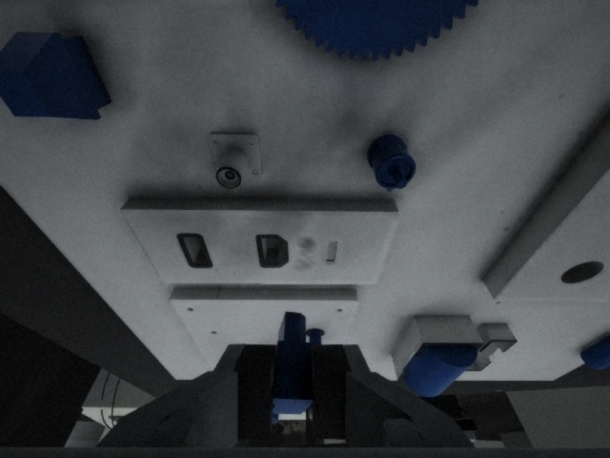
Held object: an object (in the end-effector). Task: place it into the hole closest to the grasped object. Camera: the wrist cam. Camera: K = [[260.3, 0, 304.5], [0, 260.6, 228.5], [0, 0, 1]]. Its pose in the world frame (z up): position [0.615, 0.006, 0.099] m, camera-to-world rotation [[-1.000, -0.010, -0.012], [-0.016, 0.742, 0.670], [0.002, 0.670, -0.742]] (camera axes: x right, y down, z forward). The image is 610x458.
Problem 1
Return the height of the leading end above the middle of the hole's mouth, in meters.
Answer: 0.035 m

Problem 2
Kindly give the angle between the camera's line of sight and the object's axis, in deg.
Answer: 65 deg

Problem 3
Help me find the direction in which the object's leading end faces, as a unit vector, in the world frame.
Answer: [0.00, -0.06, -1.00]

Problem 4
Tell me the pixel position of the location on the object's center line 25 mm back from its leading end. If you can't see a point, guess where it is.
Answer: (289, 400)

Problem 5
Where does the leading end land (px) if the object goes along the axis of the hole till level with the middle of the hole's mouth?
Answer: (294, 255)

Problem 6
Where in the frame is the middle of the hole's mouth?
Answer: (272, 252)

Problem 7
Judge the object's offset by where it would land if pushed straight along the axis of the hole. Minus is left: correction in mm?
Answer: -10 mm

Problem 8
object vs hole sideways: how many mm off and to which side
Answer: 10 mm, right

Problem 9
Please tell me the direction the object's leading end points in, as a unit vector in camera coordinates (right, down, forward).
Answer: [0.00, -0.71, 0.70]

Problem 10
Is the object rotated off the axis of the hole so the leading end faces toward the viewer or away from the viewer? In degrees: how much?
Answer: Toward, 3 deg

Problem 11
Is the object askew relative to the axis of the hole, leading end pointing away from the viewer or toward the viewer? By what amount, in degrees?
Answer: Toward, 3 deg

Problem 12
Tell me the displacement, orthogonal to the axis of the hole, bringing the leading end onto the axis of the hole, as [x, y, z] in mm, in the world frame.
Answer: [10.3, -2.0, 0.0]

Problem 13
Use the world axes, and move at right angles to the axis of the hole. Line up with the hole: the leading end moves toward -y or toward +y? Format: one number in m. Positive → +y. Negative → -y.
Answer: -0.002

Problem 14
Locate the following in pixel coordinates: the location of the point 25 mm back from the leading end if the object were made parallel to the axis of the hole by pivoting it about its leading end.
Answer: (289, 398)

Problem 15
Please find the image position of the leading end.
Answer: (292, 323)
